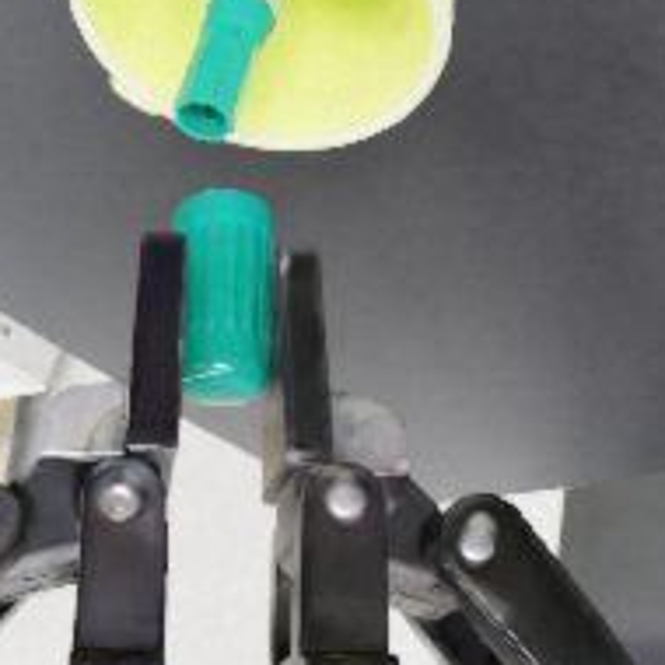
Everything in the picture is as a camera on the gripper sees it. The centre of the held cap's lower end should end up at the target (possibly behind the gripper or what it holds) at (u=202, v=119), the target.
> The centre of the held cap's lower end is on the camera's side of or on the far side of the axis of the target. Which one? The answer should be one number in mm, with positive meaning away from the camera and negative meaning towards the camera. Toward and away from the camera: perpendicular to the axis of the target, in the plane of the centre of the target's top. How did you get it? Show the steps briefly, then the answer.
Leading end at (223, 218), target at (202, 119)
Gap along the axis ≈ 23.1 mm
Pushed straight on, it lands at (253, 121)
Its miss has a component of 14.5 px towards the camera
Scale that way ≈ 3.3 px/mm
Offset = 14.5 / 3.3 = 4.4 mm
=> -4.4

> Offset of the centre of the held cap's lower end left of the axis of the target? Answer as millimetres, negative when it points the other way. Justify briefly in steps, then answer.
Leading end at (223, 218), target at (202, 119)
Gap along the axis ≈ 23.1 mm
Pushed straight on, it lands at (253, 121)
Its miss has a component of 48.0 px right
Scale that way ≈ 5.19 px/mm
Offset = 48.0 / 5.19 = 9.2 mm
=> -9.2

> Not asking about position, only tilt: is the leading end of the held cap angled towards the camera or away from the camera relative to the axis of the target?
away

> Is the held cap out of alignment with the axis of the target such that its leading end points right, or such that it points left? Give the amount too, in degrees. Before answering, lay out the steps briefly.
Leading end at (223, 218)
30 mm back along its center line: (220, 376)
If it were straight, that would be at (174, 371)
The difference has a component of 44.3 px right
At about 6.41 px/mm, that's 44.3 / 6.41 = 6.9 mm
Its back end leans asin(6.9 / 30) = 13° that way, so its leading end points left
=> 13° left
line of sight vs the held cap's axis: 56°
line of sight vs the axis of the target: 51°
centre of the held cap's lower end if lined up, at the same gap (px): (169, 214)
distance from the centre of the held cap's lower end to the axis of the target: 10.2 mm
